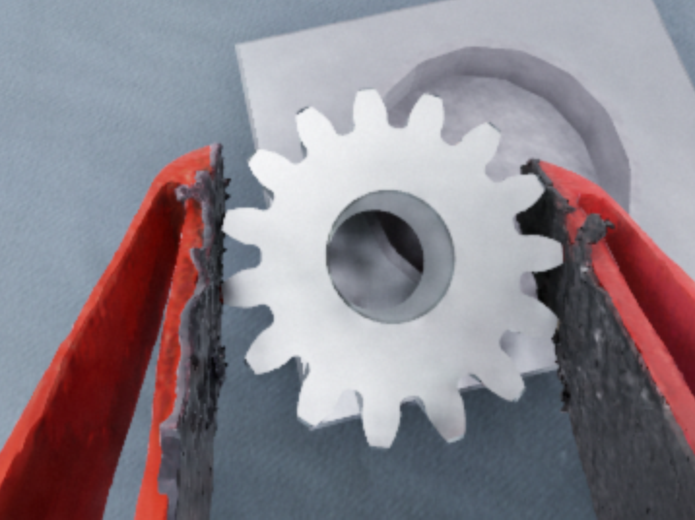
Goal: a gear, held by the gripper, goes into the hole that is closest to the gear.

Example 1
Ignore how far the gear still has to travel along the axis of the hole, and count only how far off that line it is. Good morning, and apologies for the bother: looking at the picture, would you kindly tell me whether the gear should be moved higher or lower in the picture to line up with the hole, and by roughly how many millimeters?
Higher, by 17.1 mm
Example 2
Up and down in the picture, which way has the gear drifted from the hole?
Down
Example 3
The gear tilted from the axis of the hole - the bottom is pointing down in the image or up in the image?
Up
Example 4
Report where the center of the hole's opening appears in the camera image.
(496, 166)
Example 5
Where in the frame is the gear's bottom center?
(375, 259)
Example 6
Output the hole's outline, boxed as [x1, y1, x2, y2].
[365, 47, 630, 306]
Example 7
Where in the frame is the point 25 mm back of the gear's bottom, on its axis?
(390, 255)
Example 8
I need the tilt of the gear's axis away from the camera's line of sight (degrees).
4°
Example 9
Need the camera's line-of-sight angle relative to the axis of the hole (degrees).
19°
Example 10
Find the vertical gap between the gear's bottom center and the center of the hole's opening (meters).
0.0102 m
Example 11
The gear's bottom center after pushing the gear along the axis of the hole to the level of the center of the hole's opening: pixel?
(371, 266)
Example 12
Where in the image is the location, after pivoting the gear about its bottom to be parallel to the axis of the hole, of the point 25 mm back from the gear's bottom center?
(387, 234)
